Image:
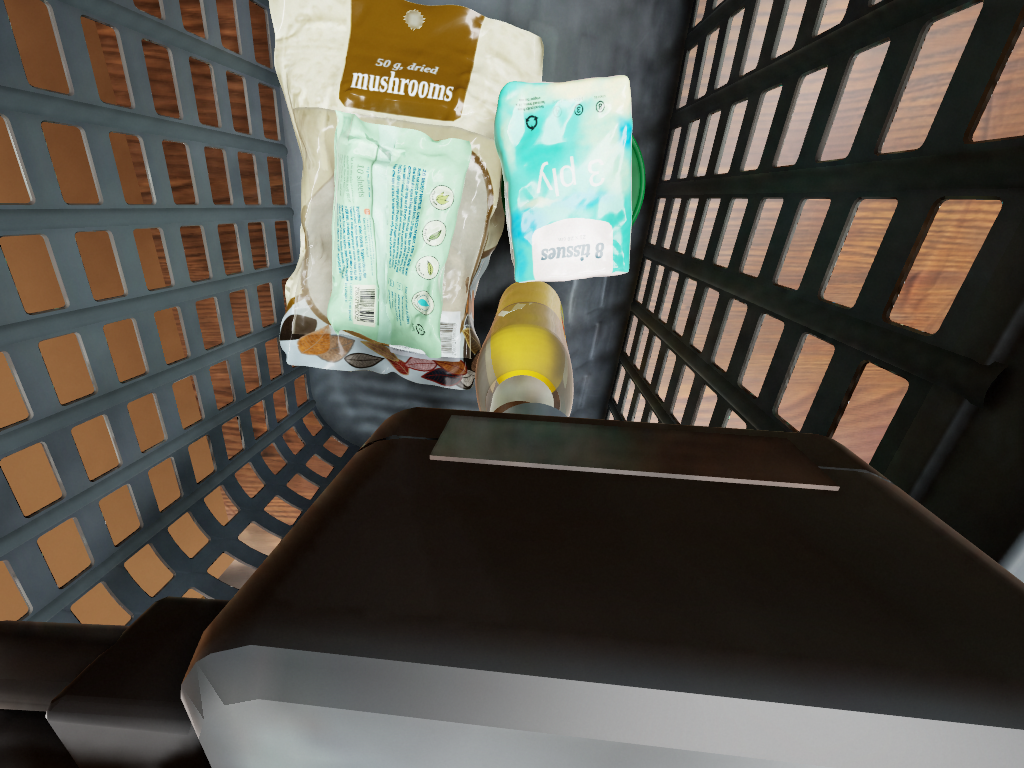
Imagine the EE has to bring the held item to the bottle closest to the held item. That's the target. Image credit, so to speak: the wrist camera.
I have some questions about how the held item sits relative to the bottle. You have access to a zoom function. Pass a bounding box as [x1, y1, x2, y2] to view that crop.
[430, 340, 610, 520]
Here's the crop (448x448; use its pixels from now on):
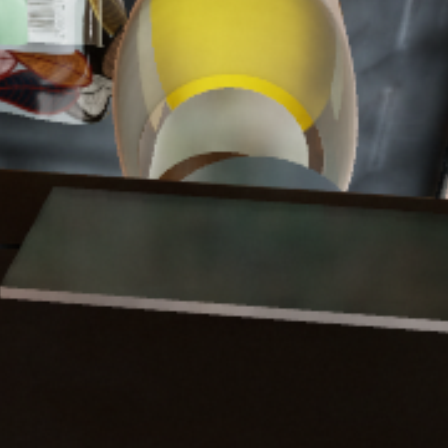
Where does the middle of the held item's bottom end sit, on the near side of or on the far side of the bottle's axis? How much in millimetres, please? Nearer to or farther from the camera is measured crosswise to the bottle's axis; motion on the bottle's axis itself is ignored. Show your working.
Leading end at (256, 256), bottle at (223, 230)
Gap along the axis ≈ 10.9 mm
Pushed straight on, it lands at (257, 218)
Its miss has a component of 14.1 px to the near side
Scale that way ≈ 5.66 px/mm
Offset = 14.1 / 5.66 = 2.5 mm
So: 2.5 mm to the near side
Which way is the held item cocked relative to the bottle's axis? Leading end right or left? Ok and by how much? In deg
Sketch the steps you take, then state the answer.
Leading end at (256, 256)
10 mm back along its center line: (255, 295)
If it were straight, that would be at (254, 294)
The difference has a component of 0.7 px right
At about 7.4 px/mm, that's 0.7 / 7.4 = 0.1 mm
Its tail end leans asin(0.1 / 10) = 1° that way, so its leading end points left
So: 1° left
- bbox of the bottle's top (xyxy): [139, 153, 309, 302]
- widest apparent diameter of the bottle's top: 170 px
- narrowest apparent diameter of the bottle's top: 147 px
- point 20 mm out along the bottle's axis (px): (216, 303)
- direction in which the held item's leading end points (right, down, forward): [0.06, -0.40, 0.91]
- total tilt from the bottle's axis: 1°
